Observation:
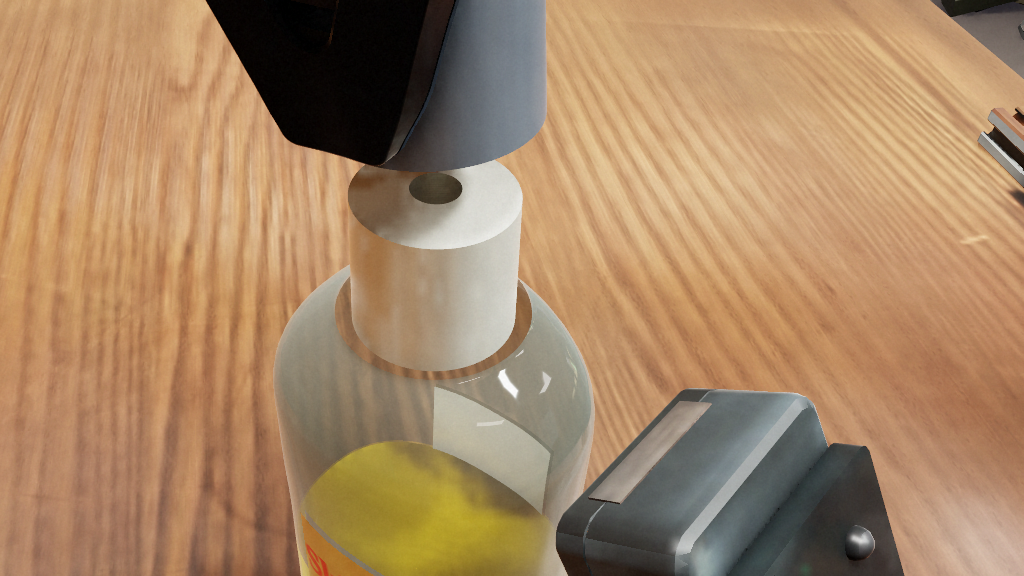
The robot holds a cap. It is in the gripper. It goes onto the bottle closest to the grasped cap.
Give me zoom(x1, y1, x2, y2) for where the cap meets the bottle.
zoom(220, 10, 540, 330)
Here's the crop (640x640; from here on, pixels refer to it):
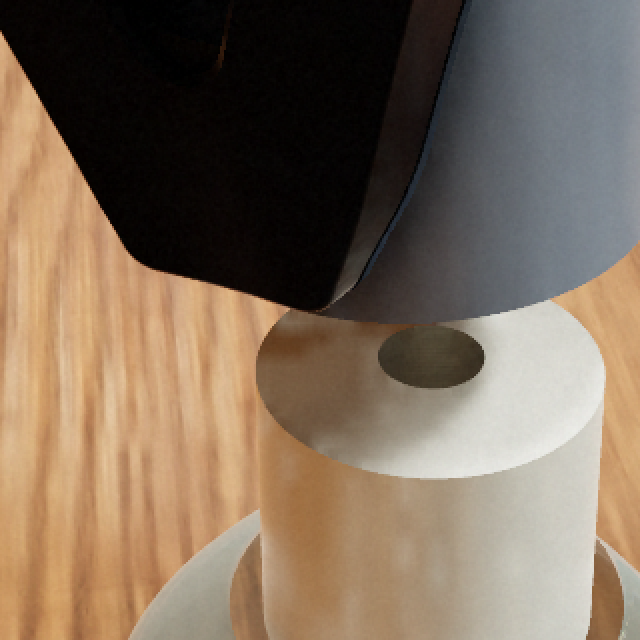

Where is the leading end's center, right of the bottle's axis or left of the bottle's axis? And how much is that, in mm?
0.6 mm left

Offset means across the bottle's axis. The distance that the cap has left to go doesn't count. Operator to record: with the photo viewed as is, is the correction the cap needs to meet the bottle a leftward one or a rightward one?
Rightward

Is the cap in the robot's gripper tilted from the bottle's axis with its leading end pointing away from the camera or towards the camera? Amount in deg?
3 degrees towards

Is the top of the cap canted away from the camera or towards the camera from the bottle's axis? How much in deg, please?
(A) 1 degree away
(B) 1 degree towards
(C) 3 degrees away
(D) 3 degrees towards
C

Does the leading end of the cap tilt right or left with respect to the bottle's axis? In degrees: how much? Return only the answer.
4 degrees right

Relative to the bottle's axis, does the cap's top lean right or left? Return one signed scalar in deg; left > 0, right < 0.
4
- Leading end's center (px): (424, 200)
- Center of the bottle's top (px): (431, 356)
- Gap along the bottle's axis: 13.4 mm
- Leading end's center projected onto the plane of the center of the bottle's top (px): (423, 354)
